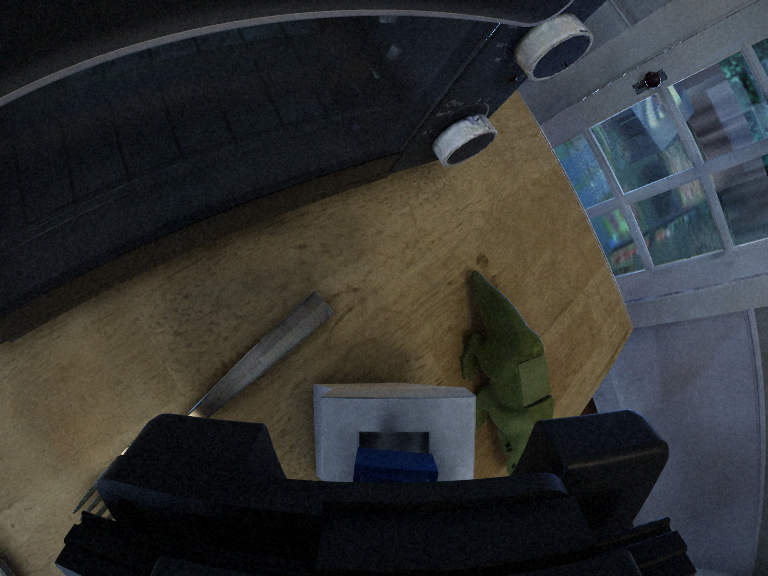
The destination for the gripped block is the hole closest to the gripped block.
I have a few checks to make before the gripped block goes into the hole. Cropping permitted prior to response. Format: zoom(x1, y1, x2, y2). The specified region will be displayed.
zoom(300, 390, 470, 560)
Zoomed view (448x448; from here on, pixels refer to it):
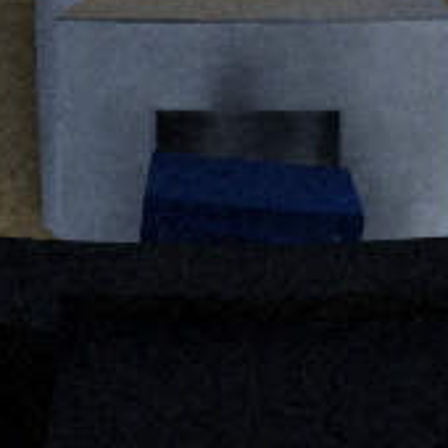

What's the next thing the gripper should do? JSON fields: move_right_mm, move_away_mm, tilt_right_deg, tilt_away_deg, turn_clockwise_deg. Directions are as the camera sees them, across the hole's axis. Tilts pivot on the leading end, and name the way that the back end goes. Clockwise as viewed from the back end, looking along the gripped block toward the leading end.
{"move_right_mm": 0.2, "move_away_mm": -5.6, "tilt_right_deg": -4, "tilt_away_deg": -5, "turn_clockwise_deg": -7}

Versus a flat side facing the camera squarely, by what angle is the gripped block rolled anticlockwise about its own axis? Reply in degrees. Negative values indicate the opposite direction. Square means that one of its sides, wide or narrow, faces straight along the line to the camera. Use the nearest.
-9

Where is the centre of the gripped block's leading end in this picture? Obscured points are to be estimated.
(240,246)

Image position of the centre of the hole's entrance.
(245,201)

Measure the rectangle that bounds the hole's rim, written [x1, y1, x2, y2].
[148, 109, 343, 286]

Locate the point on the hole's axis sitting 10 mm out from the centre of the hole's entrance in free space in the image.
(243,220)

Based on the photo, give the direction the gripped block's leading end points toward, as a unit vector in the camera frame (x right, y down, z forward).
[0.00, 0.05, 1.00]

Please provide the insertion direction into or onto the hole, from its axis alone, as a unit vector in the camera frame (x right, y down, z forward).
[0.05, 0.14, 0.99]

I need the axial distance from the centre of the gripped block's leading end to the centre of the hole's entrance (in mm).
7.5 mm

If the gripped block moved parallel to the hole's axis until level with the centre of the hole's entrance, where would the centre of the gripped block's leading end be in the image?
(241,230)

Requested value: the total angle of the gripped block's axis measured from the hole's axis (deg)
6°
